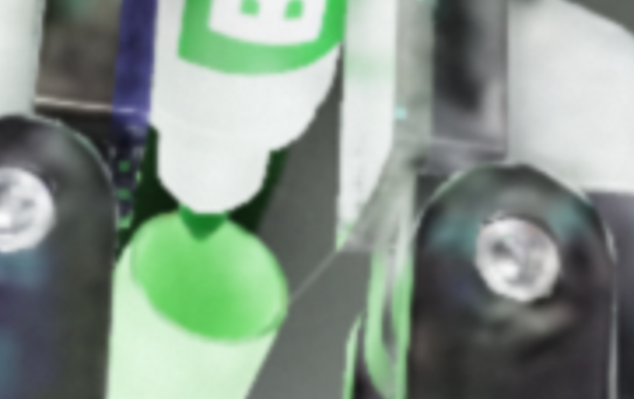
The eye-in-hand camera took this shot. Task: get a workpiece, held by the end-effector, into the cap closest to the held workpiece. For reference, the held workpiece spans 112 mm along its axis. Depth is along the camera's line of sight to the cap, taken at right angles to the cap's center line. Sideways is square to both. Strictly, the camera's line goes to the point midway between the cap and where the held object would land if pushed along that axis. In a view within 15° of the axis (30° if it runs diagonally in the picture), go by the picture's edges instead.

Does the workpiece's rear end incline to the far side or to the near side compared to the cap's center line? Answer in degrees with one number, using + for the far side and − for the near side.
-8
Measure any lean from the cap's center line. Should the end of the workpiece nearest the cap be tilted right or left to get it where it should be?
left
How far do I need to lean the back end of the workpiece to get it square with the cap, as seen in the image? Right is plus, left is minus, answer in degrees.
11°
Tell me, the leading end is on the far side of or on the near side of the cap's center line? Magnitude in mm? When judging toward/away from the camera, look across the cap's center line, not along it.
1.1 mm to the far side
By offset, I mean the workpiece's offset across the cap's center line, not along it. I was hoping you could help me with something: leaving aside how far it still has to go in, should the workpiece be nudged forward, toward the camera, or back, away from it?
forward
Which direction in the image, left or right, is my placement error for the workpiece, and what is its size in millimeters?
Left, 2.4 mm
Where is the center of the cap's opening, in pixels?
(208, 276)
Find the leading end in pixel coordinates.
(199, 234)
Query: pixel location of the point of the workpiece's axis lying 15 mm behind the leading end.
(218, 121)
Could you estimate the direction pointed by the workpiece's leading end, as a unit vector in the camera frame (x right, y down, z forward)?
[-0.10, 0.71, 0.69]
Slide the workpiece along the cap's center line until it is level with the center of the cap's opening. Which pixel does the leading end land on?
(188, 256)
